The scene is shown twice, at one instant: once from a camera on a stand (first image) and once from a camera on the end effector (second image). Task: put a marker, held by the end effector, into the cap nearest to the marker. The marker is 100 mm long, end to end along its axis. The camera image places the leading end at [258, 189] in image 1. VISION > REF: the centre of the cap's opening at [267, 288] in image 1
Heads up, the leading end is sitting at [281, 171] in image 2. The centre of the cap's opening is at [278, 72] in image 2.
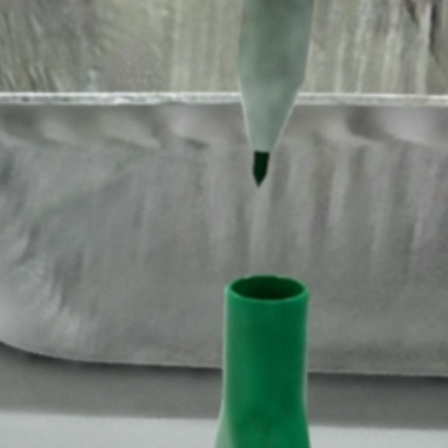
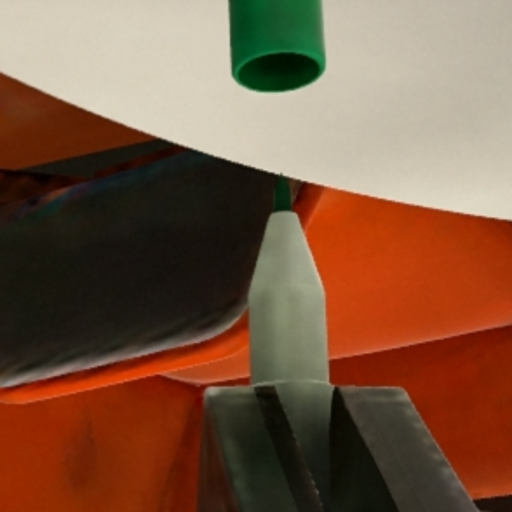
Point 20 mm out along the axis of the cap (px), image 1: [271, 133]
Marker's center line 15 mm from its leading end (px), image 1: [271, 68]
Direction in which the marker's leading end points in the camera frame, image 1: [-0.11, 0.94, 0.31]
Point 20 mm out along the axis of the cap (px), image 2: [286, 234]
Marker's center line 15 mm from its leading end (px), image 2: [286, 302]
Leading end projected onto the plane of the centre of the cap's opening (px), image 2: [276, 64]
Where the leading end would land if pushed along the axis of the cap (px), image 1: [255, 291]
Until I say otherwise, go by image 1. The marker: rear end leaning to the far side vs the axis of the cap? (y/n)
Yes
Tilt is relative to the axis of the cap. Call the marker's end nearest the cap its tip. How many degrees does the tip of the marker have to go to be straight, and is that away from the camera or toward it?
3°, away from the camera
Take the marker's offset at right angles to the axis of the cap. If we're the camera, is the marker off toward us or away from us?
toward us
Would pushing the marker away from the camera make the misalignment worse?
No
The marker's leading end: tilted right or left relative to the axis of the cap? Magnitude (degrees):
5 degrees left
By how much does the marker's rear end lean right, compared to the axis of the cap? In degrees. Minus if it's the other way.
+5
